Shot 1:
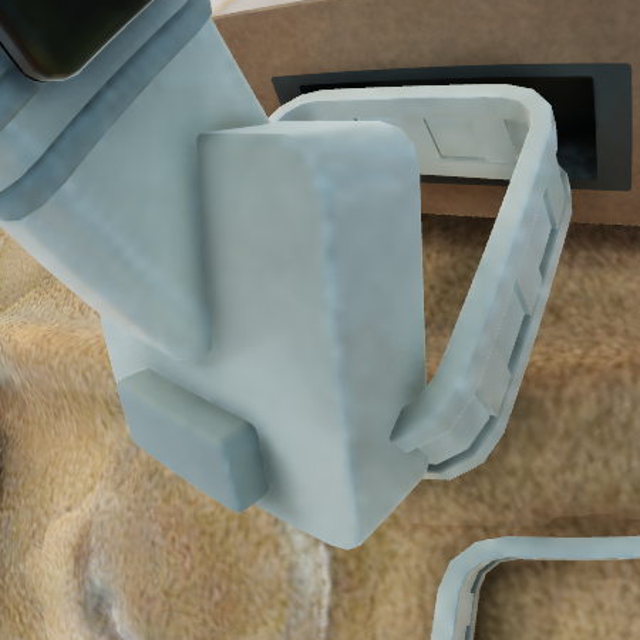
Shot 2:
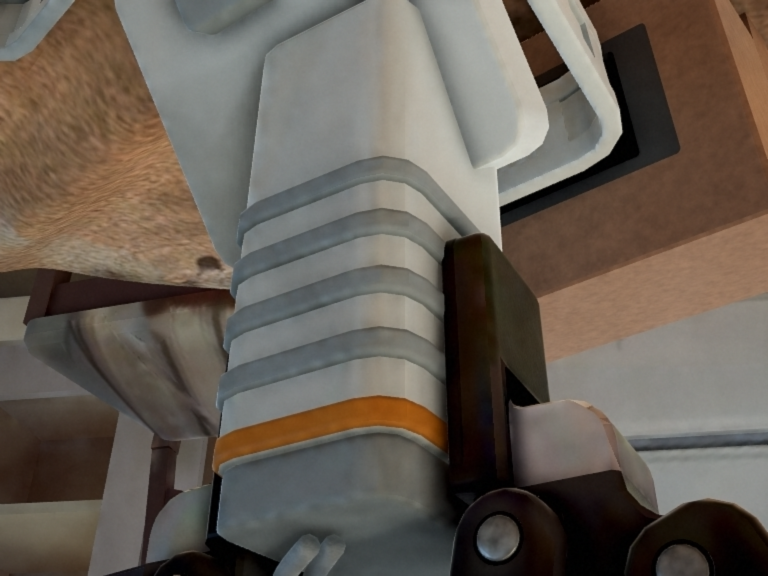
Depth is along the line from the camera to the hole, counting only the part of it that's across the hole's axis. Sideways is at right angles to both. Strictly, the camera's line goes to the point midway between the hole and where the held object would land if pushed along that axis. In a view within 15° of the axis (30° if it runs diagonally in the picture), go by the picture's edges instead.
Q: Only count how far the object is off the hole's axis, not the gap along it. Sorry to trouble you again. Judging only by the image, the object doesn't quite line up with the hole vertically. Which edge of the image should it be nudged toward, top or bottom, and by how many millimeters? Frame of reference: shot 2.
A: Top, 1 mm
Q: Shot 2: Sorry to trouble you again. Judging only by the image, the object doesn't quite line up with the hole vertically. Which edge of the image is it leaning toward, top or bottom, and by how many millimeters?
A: Bottom, 1 mm
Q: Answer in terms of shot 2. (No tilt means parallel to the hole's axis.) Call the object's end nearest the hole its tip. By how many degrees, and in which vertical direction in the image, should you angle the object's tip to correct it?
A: 10.9° up
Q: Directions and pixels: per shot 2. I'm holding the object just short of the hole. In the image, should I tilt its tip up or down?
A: Up
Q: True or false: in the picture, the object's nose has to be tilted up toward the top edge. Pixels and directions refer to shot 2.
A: True
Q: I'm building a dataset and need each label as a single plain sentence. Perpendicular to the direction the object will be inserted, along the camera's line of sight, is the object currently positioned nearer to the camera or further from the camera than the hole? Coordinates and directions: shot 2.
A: It is positioned nearer to the camera.
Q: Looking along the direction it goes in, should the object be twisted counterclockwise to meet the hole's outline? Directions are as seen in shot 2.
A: No.
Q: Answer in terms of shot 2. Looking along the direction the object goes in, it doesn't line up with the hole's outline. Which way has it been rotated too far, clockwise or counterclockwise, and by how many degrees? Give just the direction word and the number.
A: counterclockwise 3.8
